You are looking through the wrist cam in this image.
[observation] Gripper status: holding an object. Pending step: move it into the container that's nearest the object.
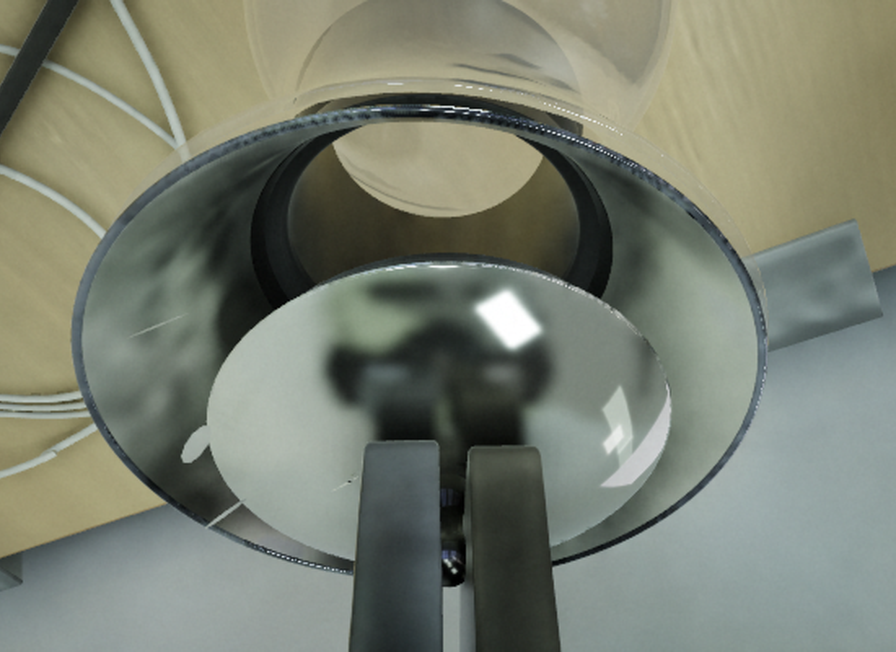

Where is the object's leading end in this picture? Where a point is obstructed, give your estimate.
(442, 393)

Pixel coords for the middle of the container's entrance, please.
(431, 401)

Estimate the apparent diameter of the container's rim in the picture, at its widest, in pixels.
662

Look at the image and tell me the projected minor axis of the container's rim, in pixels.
454

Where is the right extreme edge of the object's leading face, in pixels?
(627, 394)

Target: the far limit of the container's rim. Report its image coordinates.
(422, 574)

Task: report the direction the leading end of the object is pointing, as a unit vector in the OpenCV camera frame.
[-0.08, -0.68, 0.73]

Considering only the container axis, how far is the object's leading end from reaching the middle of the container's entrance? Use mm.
2.3 mm

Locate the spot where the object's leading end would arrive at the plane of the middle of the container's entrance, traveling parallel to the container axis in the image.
(443, 378)

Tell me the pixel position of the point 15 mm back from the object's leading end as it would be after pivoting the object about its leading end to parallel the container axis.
(437, 499)

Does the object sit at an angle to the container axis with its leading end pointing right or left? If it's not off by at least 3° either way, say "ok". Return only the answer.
Left

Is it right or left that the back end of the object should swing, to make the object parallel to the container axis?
Left

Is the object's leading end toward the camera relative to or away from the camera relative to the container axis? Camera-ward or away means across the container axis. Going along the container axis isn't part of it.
Toward

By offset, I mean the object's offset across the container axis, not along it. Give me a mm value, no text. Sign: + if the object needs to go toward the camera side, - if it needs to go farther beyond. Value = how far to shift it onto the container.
-4.2

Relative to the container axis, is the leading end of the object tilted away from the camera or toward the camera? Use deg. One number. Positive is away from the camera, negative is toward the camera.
1

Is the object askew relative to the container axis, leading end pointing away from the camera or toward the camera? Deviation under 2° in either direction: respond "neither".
neither
